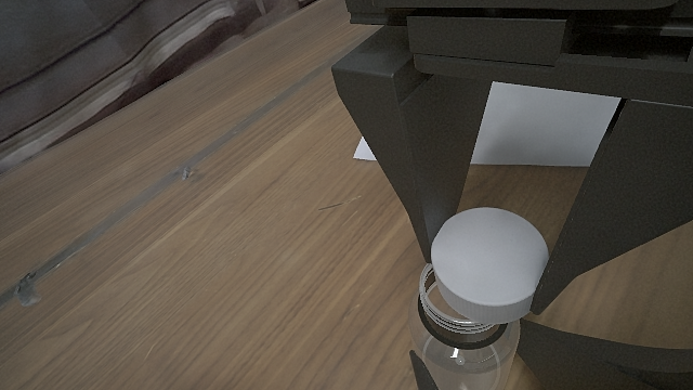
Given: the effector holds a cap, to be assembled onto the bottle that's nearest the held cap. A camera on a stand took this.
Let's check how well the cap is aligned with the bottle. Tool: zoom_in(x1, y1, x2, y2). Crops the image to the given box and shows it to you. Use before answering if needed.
zoom_in(380, 110, 660, 390)
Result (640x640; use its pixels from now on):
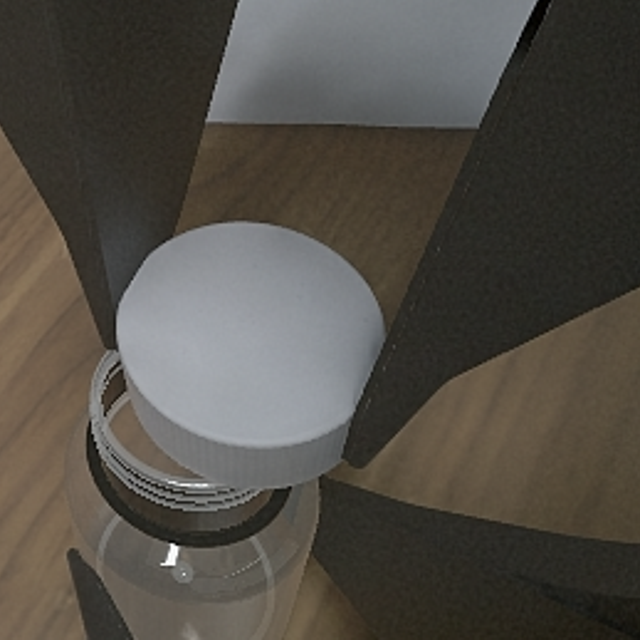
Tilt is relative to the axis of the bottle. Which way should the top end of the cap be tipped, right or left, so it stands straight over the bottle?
It should be tipped right.
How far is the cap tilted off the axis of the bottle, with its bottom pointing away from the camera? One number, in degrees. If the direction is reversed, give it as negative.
8
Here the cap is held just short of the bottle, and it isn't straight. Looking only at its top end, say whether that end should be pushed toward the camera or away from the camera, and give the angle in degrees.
Away from the camera, 8°
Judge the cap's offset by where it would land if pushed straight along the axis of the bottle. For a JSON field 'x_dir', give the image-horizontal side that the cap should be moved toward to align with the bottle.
left
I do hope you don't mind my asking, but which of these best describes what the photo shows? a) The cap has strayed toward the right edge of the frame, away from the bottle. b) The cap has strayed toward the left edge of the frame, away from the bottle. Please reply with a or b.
a
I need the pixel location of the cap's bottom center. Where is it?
[246, 381]
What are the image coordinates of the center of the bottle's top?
[188, 396]
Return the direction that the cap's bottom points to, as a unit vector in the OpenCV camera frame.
[0.30, 0.60, 0.74]
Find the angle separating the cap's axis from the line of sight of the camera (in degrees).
25
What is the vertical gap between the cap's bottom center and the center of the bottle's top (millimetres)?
5.1
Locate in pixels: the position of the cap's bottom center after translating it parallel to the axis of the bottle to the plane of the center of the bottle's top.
[244, 397]
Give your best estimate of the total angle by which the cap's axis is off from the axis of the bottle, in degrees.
9
